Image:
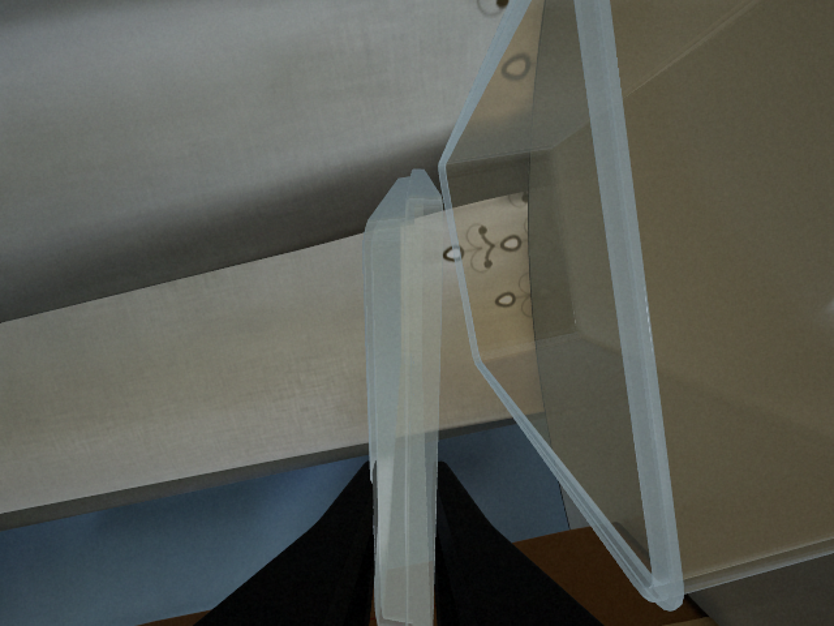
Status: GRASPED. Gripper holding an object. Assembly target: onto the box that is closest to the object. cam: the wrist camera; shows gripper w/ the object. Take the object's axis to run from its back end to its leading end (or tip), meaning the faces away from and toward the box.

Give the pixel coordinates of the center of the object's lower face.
(426, 325)
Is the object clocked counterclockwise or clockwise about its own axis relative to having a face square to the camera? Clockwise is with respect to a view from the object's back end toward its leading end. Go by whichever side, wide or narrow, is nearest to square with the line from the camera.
clockwise
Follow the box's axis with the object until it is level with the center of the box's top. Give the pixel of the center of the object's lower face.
(484, 313)
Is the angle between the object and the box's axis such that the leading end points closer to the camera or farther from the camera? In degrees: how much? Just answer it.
1° closer
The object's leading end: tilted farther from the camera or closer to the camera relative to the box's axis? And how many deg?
1° closer
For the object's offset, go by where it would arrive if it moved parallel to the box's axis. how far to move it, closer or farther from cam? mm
closer, 26 mm
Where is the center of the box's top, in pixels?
(490, 273)
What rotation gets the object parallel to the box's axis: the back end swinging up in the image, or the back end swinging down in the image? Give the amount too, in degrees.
12° down
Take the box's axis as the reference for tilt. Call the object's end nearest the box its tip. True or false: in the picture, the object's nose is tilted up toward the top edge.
False
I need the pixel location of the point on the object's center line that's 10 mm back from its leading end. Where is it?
(400, 325)
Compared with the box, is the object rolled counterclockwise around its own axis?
no
